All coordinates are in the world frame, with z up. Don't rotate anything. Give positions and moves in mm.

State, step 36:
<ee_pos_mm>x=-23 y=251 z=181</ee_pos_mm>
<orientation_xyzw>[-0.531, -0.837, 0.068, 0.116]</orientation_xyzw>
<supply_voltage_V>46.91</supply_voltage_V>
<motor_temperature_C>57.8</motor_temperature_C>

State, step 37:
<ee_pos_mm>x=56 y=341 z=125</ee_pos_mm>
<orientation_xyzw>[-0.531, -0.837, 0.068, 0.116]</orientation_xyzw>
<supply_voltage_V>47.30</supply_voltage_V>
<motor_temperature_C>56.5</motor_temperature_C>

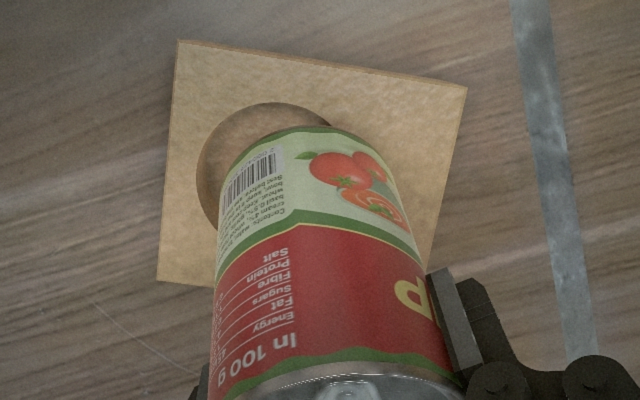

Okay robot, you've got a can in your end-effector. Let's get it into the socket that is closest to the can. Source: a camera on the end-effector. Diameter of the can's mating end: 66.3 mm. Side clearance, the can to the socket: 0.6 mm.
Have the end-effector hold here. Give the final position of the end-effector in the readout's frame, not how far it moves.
x=56 y=341 z=125
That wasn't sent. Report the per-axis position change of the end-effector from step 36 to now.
x=79 y=90 z=-56
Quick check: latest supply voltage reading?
47.30 V
